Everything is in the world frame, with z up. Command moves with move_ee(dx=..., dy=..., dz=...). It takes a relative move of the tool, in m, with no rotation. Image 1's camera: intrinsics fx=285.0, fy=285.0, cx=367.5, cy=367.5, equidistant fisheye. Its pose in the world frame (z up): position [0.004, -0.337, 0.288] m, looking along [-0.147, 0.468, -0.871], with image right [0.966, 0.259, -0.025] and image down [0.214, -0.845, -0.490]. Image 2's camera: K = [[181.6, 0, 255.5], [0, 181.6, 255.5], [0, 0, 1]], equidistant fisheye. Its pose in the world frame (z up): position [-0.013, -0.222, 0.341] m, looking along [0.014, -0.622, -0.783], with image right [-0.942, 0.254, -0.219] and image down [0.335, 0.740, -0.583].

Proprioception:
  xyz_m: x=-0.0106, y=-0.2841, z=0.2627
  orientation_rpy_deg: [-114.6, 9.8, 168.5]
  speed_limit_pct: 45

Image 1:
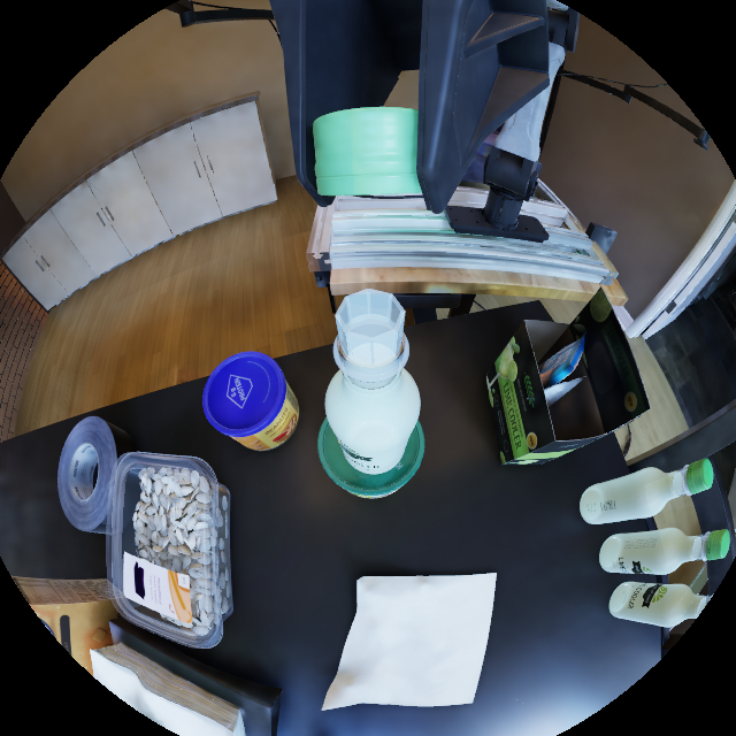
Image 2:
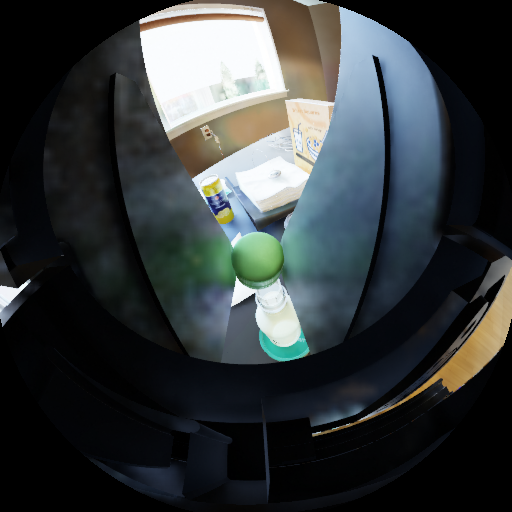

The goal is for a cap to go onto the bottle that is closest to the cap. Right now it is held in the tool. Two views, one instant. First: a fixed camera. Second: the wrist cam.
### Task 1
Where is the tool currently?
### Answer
x=-0.0106, y=-0.2841, z=0.2627

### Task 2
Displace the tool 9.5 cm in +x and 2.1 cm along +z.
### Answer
move_ee(dx=0.0950, dy=0.0000, dz=0.0210)

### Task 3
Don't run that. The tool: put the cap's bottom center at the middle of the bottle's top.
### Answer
move_ee(dx=-0.0009, dy=-0.0056, dz=-0.0366)

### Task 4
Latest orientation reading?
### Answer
[-114.6, 9.8, 168.5]
